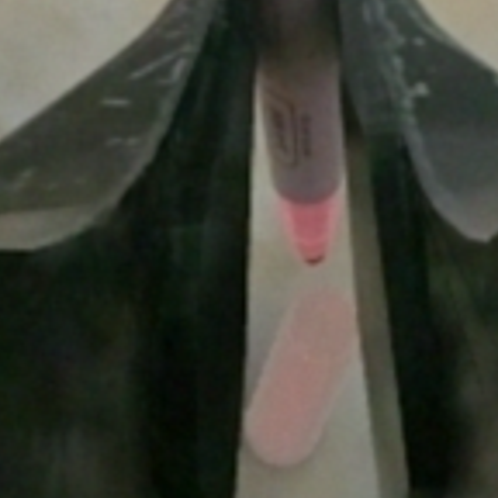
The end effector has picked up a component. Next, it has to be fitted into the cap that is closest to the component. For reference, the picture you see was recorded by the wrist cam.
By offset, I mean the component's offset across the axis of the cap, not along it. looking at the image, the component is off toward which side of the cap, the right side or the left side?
the left side
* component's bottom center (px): (312, 259)
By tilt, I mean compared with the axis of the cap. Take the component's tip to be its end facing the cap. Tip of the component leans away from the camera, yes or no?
Yes
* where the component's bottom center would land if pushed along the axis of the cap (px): (310, 265)
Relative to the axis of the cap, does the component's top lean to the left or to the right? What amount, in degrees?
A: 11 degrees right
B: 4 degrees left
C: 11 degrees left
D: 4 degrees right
C
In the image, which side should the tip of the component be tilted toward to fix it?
Left
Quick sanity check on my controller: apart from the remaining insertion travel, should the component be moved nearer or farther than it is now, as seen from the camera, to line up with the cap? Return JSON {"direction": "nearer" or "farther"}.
{"direction": "nearer"}
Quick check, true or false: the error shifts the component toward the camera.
False
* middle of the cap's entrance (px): (324, 324)
